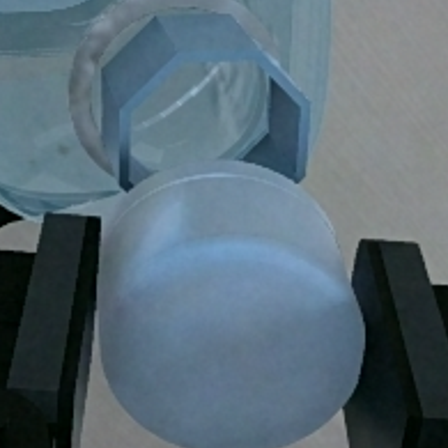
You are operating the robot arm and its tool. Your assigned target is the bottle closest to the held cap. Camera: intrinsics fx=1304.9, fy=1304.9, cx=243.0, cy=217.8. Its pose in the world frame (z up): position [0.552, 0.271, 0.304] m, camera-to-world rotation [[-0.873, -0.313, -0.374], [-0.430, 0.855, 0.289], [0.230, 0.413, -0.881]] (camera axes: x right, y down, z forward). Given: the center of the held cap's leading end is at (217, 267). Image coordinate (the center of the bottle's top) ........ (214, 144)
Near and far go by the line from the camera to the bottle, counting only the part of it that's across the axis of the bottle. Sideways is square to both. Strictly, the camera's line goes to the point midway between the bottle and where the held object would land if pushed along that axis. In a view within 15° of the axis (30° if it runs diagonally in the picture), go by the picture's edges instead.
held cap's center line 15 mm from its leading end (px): (219, 333)
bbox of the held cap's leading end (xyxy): [94, 158, 340, 366]
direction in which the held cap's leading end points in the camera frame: [-0.03, -0.50, 0.86]
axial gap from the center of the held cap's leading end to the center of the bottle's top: 8.9 mm
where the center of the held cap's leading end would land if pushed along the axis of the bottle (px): (203, 237)
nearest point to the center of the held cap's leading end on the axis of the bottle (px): (229, 170)

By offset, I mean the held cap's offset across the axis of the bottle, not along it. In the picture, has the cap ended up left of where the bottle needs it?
Yes

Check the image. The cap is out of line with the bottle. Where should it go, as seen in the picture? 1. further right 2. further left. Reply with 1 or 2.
1

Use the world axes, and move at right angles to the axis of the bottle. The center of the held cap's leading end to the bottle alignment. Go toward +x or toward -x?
+x

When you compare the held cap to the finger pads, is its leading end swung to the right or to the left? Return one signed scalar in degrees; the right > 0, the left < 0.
0

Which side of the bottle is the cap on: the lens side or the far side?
the far side

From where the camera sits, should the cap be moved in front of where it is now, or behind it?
in front

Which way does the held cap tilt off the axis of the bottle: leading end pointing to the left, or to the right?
right

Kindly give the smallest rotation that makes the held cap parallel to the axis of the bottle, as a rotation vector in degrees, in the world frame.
[10, -8, 0]

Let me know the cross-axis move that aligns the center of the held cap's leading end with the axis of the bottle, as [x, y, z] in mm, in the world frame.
[4.5, -12.9, 0.0]
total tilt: 13 deg
